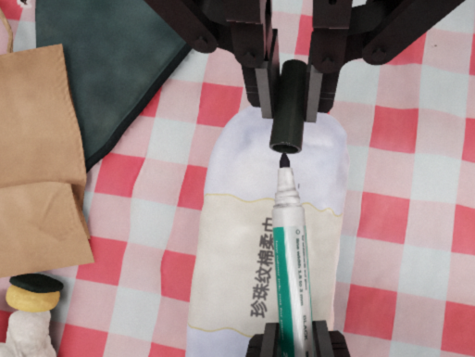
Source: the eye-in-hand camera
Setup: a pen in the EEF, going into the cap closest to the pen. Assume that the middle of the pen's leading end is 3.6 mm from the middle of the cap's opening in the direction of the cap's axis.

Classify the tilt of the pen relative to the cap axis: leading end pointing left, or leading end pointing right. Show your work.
Leading end at (284, 153)
50 mm back along its center line: (291, 257)
If it were straight, that would be at (271, 257)
The difference has a component of 20.2 px right
At about 2.14 px/mm, that's 20.2 / 2.14 = 9.4 mm
Its rear end leans asin(9.4 / 50) = 11° that way, so its leading end points left
Answer: left

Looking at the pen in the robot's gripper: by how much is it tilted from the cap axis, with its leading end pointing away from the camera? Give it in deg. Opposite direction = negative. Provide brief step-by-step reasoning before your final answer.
If it were straight, the pen would be seen about 73° from end-on
It's seen about 76° from end-on
Its rear end leans 76 - 73 = 3° farther from the camera, so its leading end points closer to the camera
Answer: -3

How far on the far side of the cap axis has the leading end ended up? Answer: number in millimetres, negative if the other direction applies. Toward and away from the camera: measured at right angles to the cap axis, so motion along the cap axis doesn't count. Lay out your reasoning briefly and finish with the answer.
Leading end at (284, 153), cap at (285, 148)
Gap along the axis ≈ 3.6 mm
Pushed straight in, it lands at (284, 146)
Its miss has a component of 2.6 px closer to the camera
Scale that way ≈ 0.65 px/mm
Offset = 2.6 / 0.65 = 4.0 mm
Answer: -4.0
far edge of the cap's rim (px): (284, 152)
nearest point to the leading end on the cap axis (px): (284, 155)
